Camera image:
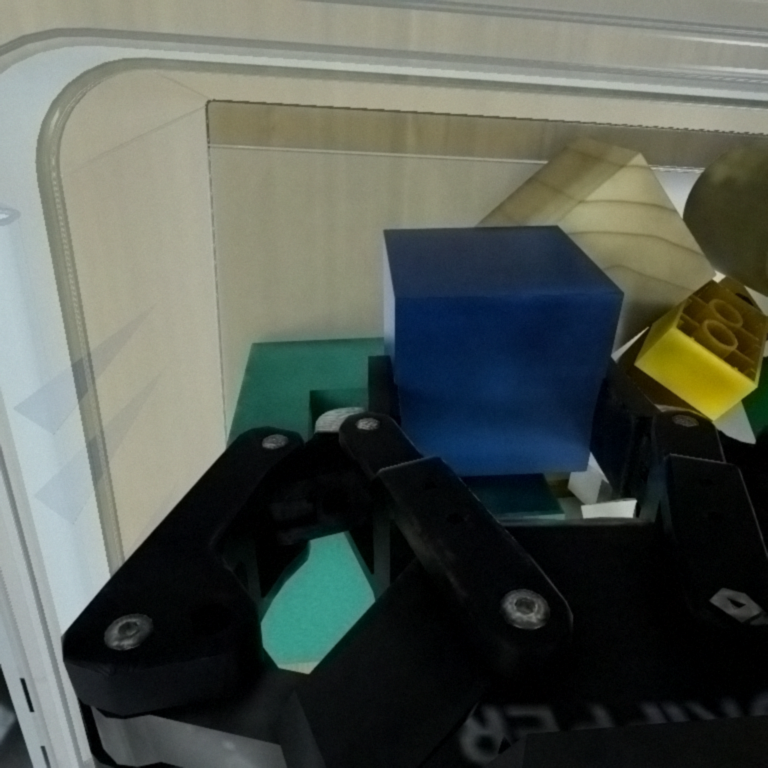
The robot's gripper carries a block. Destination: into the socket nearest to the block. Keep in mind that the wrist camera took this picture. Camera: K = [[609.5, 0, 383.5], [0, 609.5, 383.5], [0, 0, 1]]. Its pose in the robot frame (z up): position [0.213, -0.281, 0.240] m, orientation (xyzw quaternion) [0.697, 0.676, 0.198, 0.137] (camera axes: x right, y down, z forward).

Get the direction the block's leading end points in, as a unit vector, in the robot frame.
[1.00, 0.01, -0.07]

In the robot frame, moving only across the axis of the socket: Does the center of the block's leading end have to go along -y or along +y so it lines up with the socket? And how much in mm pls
-y, 24.0 mm

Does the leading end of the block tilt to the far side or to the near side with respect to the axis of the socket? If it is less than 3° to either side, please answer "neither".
far side

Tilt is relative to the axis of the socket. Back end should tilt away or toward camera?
away

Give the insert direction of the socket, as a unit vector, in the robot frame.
[1.00, 0.00, 0.00]

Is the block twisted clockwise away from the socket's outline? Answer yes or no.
Yes

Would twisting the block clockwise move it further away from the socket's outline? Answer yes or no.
Yes

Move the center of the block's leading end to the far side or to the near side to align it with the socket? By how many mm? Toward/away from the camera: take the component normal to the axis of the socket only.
far side, 4.3 mm

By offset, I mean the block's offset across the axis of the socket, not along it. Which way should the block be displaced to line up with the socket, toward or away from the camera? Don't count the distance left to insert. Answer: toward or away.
away

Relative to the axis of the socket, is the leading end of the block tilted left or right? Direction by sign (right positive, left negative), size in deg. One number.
0

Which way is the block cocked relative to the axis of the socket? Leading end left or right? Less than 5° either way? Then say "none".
none

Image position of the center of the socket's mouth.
[392, 424]

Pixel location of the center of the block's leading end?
[474, 421]

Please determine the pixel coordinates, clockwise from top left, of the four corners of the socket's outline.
[309, 390], [459, 382], [496, 467], [306, 479]

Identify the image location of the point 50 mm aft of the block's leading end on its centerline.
[487, 264]

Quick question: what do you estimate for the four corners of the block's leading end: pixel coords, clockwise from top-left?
[384, 381], [536, 375], [586, 472], [394, 480]

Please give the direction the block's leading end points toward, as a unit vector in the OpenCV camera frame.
[0.01, 0.85, 0.52]

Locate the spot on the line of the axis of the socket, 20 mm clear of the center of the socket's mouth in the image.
[392, 367]

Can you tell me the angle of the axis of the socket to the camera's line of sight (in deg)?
59°

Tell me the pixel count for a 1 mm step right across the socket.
3.2

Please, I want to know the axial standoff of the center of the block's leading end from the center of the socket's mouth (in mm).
4.8 mm

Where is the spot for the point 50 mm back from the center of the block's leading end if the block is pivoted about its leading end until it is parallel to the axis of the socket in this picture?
[485, 259]

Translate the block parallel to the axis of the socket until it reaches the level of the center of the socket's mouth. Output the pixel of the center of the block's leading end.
[473, 435]
